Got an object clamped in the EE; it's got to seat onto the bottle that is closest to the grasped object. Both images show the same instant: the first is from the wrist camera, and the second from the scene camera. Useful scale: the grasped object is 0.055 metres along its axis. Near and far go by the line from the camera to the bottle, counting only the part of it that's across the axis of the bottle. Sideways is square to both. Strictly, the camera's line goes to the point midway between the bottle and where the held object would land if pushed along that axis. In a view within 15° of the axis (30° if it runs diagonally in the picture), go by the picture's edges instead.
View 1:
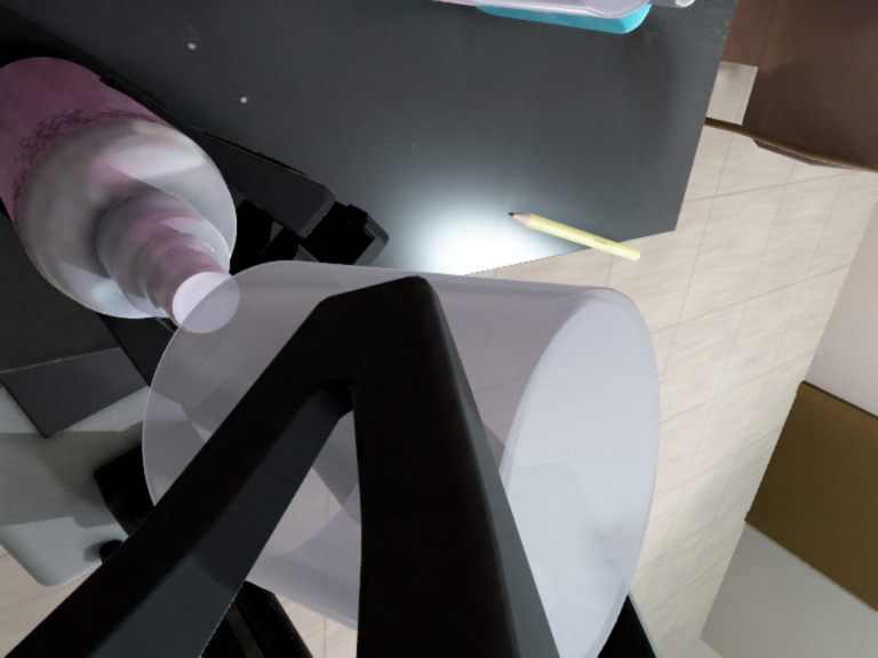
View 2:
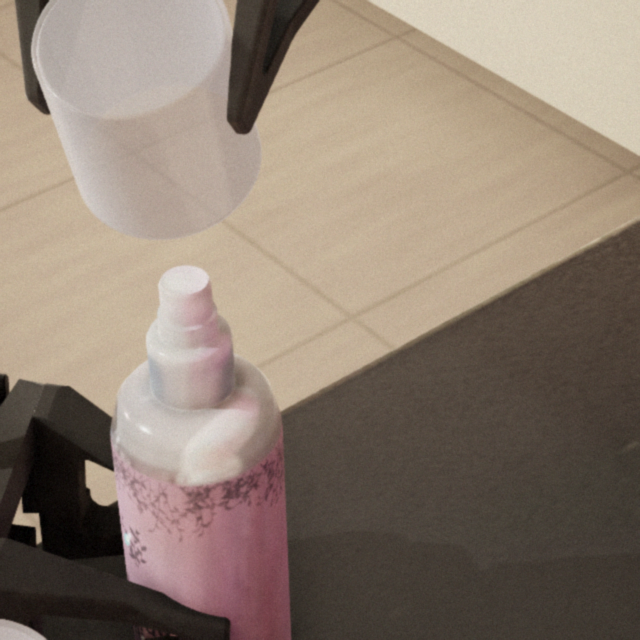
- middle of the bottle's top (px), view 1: [206, 302]
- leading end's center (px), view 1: [284, 413]
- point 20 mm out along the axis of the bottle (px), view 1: [245, 345]
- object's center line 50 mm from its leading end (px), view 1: [557, 483]
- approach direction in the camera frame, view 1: [-0.60, -0.42, 0.69]
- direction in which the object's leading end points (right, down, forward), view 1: [-0.81, -0.10, 0.58]
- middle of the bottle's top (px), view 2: [184, 280]
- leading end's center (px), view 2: [168, 160]
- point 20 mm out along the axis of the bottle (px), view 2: [179, 222]
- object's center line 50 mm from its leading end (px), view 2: [133, 47]
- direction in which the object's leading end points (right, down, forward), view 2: [0.10, 0.48, 0.87]
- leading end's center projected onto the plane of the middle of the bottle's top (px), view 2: [179, 273]
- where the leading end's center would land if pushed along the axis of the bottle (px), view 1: [203, 319]

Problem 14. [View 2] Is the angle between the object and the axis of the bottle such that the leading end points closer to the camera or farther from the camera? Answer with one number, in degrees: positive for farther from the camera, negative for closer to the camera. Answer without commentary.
+22

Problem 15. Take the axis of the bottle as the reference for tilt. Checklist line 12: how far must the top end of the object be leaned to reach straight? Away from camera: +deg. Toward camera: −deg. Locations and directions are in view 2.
22°

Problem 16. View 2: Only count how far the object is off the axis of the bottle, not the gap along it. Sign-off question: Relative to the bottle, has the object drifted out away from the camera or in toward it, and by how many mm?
Out away from the camera, 3.4 mm

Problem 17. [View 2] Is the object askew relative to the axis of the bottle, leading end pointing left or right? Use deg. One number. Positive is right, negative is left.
+7

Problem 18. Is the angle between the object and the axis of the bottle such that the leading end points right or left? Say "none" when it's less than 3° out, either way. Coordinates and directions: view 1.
left

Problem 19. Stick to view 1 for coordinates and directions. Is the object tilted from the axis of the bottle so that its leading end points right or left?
left
